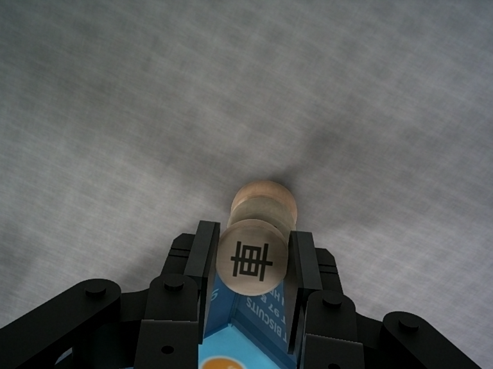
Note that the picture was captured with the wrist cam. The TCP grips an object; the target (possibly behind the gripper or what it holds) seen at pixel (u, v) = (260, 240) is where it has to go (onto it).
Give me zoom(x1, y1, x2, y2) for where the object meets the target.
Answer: zoom(190, 160, 320, 290)
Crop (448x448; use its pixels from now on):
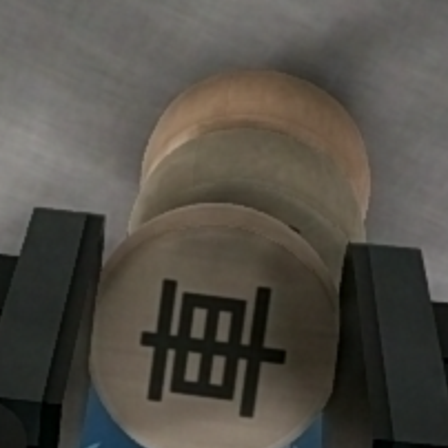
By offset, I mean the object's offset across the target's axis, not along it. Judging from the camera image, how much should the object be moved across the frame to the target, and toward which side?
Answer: 2.1 mm toward the right
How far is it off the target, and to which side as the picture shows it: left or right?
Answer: 2.1 mm to the left
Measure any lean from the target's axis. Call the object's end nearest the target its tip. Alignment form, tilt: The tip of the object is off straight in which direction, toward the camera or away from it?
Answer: The tip is off straight by 26.3° away from the camera.
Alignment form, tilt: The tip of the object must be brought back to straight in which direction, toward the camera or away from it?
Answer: The tip must be brought back 26.3° toward the camera.
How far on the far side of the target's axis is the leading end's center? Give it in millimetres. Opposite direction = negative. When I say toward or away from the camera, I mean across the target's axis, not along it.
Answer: -0.3
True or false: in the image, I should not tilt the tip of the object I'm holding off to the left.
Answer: True
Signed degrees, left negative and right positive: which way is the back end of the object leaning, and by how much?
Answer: +1.9°
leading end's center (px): (214, 319)
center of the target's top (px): (241, 277)
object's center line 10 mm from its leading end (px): (213, 346)
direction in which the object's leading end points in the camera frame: [0.02, -0.12, 0.99]
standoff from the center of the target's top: 7.7 mm
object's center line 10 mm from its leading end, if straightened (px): (204, 387)
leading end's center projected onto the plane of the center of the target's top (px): (222, 271)
